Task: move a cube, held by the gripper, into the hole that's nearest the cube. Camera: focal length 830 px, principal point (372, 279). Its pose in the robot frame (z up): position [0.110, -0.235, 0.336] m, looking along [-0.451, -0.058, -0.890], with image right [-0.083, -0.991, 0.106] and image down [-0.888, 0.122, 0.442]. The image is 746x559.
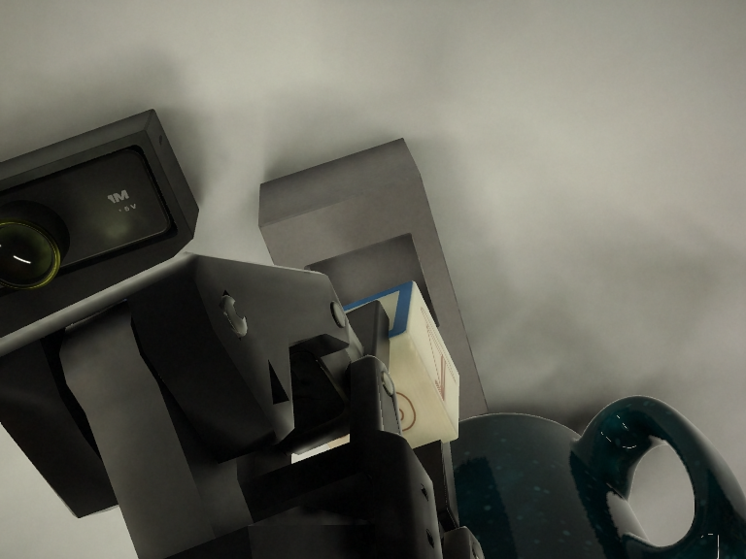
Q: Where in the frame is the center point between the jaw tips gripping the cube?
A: (376, 382)

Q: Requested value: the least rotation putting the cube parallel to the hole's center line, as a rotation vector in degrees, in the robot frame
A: [12, -5, 0]

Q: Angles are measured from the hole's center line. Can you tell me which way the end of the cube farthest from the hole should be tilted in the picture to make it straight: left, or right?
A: Right

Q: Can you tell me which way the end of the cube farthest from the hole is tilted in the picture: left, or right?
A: Left

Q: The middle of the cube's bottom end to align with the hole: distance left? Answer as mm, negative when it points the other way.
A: 0

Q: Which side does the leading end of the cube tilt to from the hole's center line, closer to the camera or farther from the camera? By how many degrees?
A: 6 deg farther

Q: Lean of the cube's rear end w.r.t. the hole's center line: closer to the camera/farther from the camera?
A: Closer

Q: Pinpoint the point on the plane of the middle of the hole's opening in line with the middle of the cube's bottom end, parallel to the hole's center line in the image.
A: (374, 299)

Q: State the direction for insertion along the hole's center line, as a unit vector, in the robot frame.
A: [0.00, 0.00, -1.00]

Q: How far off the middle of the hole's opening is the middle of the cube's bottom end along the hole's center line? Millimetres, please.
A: 27 mm

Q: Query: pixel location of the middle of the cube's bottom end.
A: (385, 347)

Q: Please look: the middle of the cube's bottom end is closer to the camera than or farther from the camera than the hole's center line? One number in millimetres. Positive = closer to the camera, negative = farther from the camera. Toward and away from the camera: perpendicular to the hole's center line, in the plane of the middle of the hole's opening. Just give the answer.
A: -1

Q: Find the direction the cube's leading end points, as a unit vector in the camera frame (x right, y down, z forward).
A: [0.10, -0.39, 0.92]

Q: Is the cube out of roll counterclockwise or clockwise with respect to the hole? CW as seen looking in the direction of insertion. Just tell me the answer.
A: Counterclockwise

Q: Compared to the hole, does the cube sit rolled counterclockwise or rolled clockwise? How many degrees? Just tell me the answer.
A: 8 deg counterclockwise

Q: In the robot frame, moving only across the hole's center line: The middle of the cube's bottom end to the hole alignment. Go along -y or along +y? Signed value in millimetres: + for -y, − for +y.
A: 0

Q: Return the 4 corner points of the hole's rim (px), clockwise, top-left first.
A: (302, 266), (411, 231), (440, 326), (337, 359)

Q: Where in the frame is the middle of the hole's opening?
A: (373, 297)
